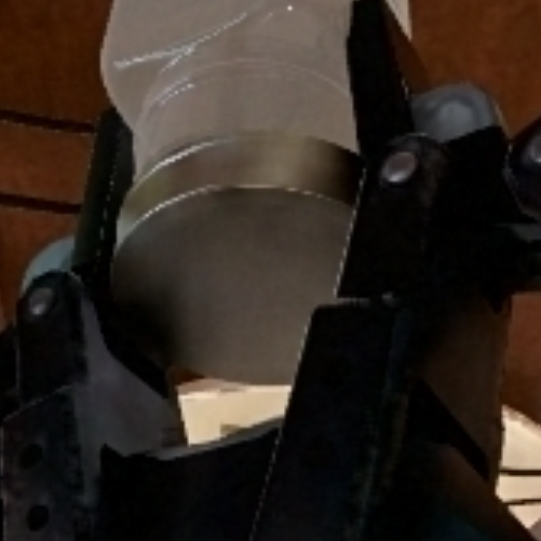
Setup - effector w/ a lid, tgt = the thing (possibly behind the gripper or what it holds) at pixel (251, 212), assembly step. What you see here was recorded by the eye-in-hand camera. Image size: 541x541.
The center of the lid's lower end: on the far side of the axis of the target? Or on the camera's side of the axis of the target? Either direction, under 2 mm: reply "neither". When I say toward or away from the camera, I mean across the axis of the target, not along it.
far side
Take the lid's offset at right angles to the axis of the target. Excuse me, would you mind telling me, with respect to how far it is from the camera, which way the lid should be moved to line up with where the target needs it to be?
Nearer the camera
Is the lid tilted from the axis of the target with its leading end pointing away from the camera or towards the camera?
away
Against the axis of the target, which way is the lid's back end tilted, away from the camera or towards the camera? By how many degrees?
towards, 6°
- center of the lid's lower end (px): [267, 244]
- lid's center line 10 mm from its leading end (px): [263, 295]
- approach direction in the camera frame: [0.09, -0.67, 0.73]
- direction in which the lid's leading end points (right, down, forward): [0.11, -0.59, 0.80]
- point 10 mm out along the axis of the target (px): [248, 265]
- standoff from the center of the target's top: 3.9 mm
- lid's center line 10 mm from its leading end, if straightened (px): [264, 299]
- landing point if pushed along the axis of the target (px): [268, 224]
